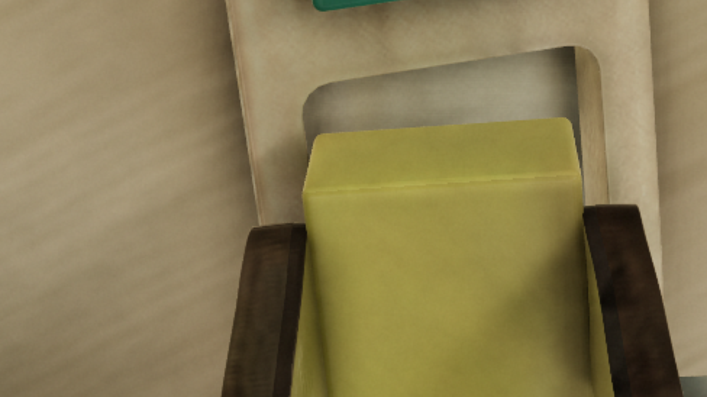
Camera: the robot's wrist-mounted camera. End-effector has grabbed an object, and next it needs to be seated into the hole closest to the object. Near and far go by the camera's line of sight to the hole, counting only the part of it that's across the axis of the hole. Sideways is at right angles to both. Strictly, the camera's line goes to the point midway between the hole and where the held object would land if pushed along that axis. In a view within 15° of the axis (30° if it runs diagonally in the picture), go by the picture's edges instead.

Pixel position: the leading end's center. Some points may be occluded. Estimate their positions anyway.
(451, 239)
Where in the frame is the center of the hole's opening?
(464, 199)
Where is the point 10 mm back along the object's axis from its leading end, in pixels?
(451, 278)
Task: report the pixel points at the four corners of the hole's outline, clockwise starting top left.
(298, 87), (600, 39), (615, 300), (333, 352)
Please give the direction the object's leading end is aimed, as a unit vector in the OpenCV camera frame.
[0.04, -0.31, 0.95]
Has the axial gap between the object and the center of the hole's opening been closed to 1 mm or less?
No
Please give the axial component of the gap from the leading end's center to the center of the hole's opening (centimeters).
1.02
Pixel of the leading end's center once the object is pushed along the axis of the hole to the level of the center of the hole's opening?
(435, 203)
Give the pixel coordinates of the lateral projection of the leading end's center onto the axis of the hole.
(481, 234)
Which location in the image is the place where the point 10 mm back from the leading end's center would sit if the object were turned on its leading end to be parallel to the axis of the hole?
(469, 277)
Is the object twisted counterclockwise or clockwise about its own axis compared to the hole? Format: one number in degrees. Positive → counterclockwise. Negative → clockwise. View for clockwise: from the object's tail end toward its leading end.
-1
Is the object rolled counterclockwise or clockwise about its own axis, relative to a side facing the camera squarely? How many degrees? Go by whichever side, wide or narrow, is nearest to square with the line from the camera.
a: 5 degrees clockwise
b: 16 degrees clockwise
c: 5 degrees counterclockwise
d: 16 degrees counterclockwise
c
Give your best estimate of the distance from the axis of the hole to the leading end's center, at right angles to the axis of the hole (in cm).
0.39
